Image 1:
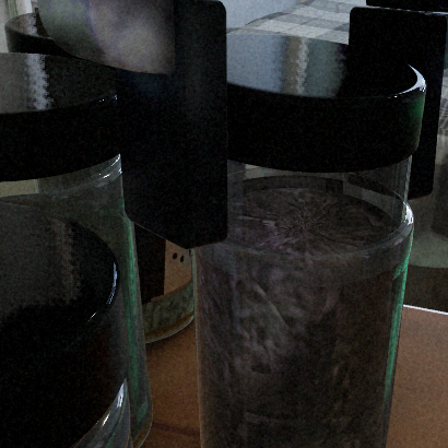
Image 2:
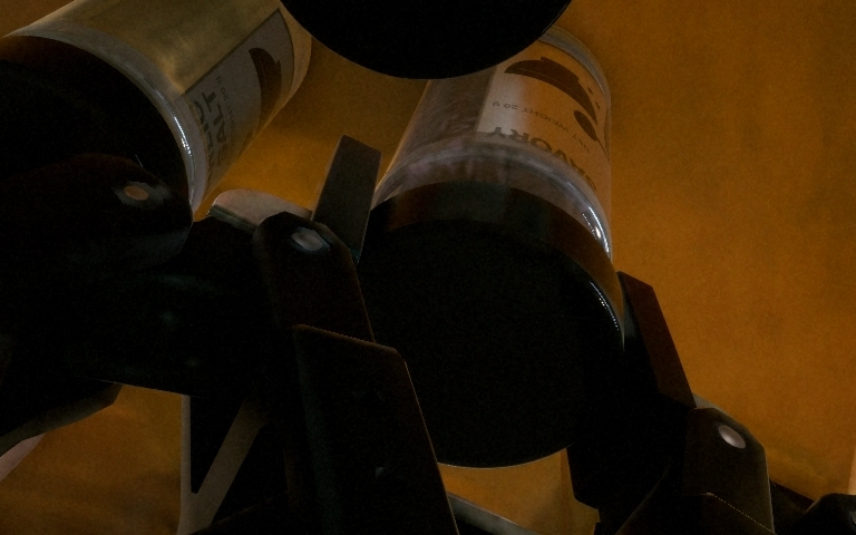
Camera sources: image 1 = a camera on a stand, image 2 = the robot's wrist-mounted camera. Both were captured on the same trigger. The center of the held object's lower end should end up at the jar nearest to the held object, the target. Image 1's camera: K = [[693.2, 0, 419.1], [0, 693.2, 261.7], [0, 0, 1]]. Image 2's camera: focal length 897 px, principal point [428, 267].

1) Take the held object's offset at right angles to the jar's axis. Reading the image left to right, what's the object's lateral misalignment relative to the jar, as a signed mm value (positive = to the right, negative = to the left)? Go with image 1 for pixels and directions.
-1.4 mm

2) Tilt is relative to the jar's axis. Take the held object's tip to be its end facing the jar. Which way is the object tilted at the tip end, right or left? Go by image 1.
Left

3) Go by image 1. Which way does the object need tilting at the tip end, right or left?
Right

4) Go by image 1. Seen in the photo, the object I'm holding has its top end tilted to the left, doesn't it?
No

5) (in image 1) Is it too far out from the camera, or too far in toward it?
Too far out from the camera, 1.4 mm.

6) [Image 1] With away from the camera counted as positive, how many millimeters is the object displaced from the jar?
1.4 mm
